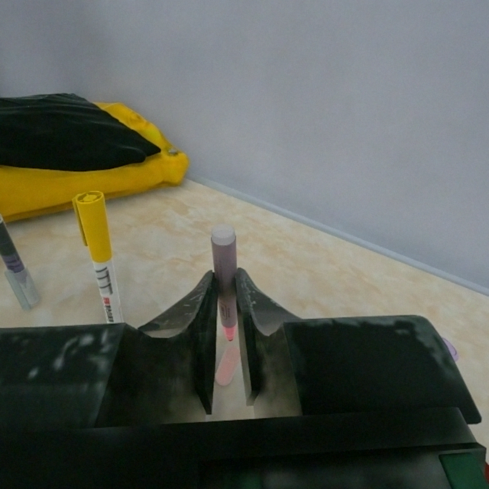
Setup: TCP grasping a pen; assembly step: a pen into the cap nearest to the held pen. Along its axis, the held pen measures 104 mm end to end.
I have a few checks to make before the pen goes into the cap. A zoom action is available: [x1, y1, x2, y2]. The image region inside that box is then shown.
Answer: [170, 300, 270, 400]
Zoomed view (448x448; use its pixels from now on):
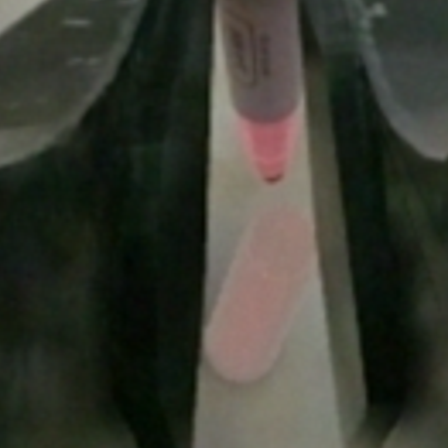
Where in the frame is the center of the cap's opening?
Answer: (283, 242)
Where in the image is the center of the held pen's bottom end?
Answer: (271, 178)
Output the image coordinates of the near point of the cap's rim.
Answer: (271, 273)
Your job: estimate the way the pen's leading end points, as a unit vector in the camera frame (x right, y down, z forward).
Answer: [0.00, 0.74, 0.67]
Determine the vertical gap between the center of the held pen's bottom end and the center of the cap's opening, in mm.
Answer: 1.9 mm
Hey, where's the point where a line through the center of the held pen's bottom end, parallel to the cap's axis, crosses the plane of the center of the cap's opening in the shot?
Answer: (269, 183)
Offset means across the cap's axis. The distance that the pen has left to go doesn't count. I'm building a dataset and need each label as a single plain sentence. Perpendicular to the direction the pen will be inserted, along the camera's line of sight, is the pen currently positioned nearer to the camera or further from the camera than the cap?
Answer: It is positioned further from the camera.
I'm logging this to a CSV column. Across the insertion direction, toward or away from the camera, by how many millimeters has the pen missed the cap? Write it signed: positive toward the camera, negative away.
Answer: -8.3
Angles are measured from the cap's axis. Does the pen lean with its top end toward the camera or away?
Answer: toward
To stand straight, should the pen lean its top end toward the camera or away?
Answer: away
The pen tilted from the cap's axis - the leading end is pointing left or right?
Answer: Right
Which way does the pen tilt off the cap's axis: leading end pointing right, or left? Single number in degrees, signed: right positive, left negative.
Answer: 11.5
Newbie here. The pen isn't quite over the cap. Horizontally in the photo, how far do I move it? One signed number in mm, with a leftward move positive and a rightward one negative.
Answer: -5.4 mm
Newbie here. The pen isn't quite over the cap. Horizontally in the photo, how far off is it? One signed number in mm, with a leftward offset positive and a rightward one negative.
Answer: +5.4 mm
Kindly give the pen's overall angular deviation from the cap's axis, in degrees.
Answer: 12.3°
